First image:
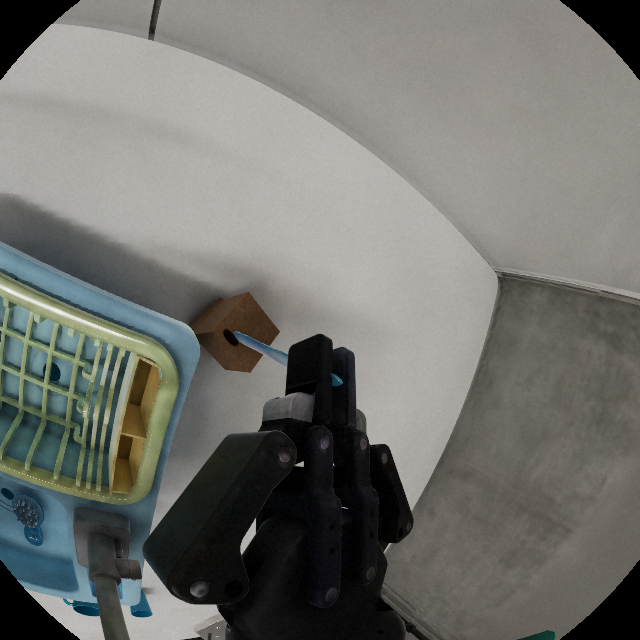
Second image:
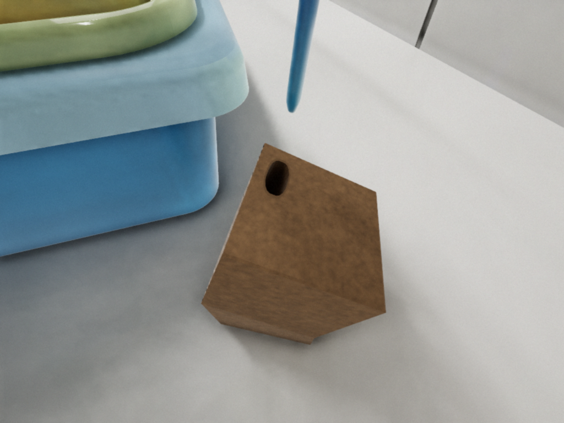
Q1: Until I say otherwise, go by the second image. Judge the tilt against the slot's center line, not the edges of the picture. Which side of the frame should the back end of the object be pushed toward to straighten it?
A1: Right
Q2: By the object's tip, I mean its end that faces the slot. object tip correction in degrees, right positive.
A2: -13
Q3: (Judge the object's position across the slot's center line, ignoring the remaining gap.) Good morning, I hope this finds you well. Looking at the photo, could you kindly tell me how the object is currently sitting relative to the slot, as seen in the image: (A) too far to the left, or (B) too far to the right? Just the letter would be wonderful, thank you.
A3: A
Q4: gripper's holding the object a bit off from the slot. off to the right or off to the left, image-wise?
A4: to the left
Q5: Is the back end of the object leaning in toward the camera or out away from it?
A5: toward
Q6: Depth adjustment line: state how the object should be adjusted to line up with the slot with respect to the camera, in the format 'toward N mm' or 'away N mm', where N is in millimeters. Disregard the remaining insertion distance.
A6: toward 5.0 mm
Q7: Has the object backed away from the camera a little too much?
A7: Yes
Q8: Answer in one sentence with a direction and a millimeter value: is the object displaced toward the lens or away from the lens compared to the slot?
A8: It is displaced 5.0 mm away from the lens.
